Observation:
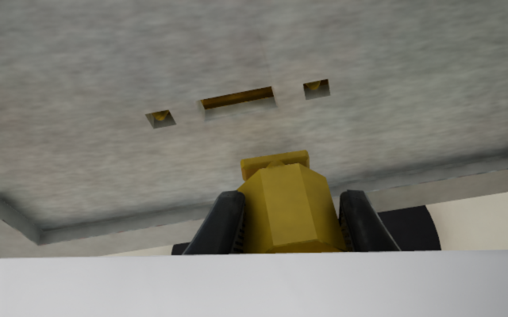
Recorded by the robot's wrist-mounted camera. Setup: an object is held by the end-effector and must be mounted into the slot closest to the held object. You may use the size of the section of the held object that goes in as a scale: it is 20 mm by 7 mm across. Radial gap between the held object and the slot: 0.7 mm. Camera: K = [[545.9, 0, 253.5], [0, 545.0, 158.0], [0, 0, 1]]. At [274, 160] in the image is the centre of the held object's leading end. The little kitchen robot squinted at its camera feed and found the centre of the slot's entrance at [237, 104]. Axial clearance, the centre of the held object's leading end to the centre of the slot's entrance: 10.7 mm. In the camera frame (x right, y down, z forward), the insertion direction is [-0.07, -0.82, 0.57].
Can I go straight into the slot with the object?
No. Tilt the object's back end 4° left and 9° farther from the camera, pivoting on its leading end. Roll it 8° counterclockwise, as seen from its back end. Shift the object 9 mm left and 14 mm closer to the camera. Then slide it straight in.
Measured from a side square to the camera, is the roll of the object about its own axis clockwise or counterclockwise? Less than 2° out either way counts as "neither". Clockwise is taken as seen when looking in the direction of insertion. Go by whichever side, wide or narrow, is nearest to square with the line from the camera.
clockwise
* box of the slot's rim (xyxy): [196, 87, 276, 121]
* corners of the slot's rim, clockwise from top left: [196, 102], [271, 87], [276, 107], [205, 121]
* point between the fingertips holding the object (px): [291, 220]
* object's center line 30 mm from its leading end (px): [291, 243]
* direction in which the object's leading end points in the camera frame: [-0.12, -0.72, 0.69]
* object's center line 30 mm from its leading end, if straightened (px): [283, 252]
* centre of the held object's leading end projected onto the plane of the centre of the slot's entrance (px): [270, 131]
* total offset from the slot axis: 17 mm
